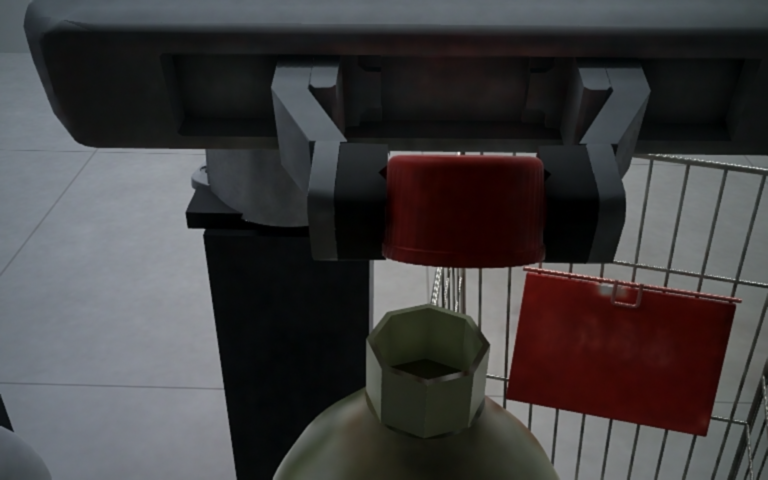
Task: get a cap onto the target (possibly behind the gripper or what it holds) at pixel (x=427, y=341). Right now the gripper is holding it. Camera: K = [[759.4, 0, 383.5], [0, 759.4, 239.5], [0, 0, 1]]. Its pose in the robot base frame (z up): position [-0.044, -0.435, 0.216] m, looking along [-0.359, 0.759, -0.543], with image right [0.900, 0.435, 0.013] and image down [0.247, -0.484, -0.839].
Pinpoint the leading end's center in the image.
(462, 255)

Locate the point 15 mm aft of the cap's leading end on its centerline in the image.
(464, 177)

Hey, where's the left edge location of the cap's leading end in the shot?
(382, 253)

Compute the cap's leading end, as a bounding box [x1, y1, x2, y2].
[382, 244, 545, 269]

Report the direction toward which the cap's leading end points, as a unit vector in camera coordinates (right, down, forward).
[-0.01, 0.99, 0.13]

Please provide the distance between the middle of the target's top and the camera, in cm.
15.9 cm

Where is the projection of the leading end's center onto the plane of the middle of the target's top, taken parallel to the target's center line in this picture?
(455, 341)

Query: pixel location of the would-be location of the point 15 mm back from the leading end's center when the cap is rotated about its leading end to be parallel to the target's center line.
(468, 186)

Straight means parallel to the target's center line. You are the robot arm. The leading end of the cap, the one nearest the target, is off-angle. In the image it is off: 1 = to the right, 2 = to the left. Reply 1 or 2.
1

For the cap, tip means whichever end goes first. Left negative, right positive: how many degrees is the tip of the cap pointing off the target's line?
3°

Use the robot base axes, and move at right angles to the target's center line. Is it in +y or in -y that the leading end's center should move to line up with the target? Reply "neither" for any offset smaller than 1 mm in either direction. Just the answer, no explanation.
-y

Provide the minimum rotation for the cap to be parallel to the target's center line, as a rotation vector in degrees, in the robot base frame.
[23, 11, 0]

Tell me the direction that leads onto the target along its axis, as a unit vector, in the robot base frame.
[0.00, 0.00, -1.00]

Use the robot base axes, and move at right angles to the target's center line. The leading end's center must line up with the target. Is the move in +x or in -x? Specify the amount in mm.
-x, 5.2 mm

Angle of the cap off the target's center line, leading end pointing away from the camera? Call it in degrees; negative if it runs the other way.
-26

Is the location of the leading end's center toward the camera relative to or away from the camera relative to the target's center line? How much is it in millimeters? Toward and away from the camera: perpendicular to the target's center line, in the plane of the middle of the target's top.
away, 0.7 mm

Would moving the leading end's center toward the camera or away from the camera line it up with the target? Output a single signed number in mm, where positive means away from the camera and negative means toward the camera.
-0.7
